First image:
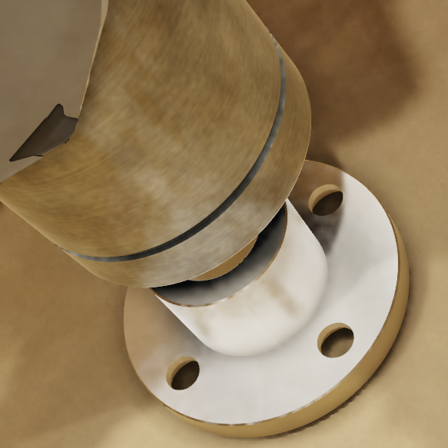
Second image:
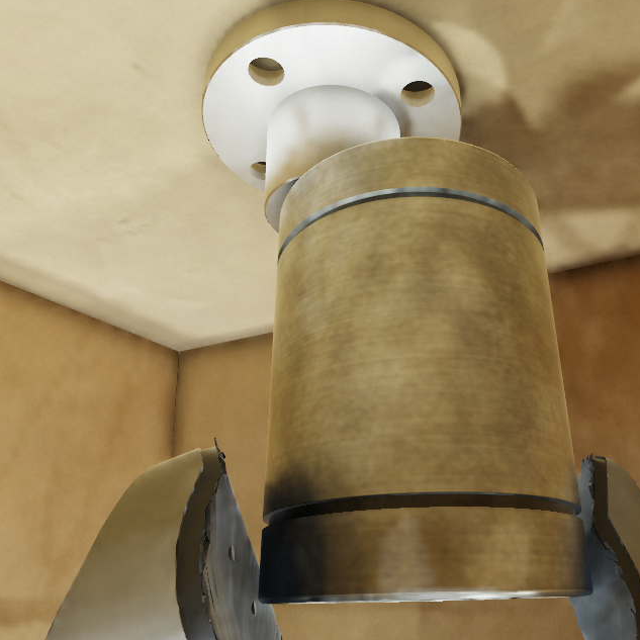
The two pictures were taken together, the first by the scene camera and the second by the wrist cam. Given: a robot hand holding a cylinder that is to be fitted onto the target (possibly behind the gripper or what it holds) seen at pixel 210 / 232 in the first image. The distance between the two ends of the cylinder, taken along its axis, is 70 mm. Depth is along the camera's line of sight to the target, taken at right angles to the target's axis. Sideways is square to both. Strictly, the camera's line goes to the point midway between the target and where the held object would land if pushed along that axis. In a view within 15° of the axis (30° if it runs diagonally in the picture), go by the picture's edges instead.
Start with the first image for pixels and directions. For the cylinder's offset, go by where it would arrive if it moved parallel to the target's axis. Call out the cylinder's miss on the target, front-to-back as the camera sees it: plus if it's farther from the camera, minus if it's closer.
+14 mm
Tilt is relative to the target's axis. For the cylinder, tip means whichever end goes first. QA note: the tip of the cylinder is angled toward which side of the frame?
Right
